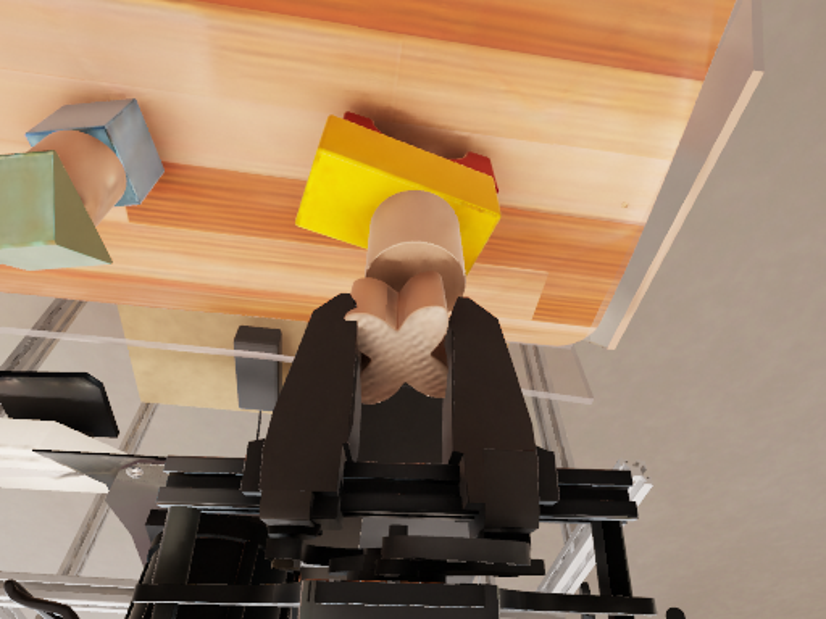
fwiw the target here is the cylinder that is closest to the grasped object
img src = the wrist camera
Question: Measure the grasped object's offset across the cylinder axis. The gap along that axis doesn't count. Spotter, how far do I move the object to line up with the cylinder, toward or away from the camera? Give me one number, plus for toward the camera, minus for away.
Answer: +7.0 mm
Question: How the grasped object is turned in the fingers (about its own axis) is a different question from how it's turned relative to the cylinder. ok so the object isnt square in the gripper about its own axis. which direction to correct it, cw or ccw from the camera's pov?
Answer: cw
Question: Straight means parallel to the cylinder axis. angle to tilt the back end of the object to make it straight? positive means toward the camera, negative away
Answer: -16°
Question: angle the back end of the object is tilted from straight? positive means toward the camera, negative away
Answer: +16°
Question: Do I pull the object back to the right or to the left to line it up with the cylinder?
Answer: right
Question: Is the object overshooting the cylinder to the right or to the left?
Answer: left
